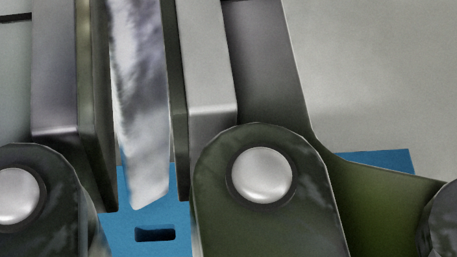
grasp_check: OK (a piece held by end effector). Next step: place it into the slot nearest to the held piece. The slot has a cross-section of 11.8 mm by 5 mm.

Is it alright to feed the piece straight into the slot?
No. Twist the piece 27° clockwise, as seen from its tail end. Then push it straight in.
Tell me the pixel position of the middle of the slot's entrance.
[154, 232]
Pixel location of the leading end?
[148, 196]
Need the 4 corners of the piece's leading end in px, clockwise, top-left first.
[126, 199], [162, 180], [169, 193], [134, 212]
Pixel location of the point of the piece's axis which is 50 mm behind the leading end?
[134, 88]
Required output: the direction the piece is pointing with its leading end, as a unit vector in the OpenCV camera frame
[0.07, 0.54, 0.84]
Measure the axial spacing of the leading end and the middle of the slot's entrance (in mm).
28.1 mm
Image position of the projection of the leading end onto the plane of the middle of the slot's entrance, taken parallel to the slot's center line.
[154, 234]
